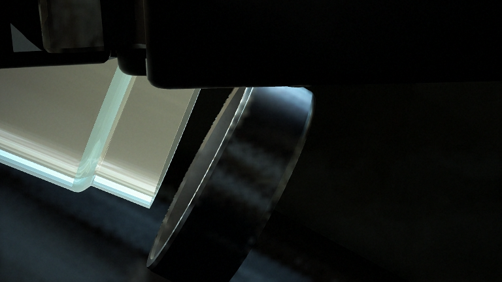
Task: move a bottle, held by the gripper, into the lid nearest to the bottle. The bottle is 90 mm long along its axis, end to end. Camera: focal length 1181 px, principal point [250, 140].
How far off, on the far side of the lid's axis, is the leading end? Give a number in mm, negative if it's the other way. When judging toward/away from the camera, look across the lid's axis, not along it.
+1
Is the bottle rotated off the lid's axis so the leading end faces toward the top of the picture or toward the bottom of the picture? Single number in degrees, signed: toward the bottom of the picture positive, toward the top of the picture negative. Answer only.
-6
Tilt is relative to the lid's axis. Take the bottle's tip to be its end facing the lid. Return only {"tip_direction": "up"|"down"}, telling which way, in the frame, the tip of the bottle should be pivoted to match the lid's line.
{"tip_direction": "down"}
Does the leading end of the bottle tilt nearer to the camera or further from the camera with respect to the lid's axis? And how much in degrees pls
Nearer, 1°
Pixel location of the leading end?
[187, 114]
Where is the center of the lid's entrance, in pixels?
[200, 164]
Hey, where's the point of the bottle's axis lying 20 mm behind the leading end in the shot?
[89, 74]
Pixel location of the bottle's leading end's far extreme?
[184, 114]
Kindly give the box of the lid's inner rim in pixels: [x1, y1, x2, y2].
[150, 71, 251, 259]
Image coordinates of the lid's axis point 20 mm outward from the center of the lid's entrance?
[106, 115]
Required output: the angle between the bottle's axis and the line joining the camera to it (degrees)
88°
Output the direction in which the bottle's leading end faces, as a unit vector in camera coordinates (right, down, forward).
[0.92, 0.38, 0.09]
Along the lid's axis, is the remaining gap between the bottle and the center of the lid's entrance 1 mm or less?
No
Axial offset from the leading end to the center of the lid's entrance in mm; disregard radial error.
7 mm
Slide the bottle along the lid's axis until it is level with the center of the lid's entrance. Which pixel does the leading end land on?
[218, 131]
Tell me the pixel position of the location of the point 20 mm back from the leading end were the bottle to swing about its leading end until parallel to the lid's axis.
[93, 65]
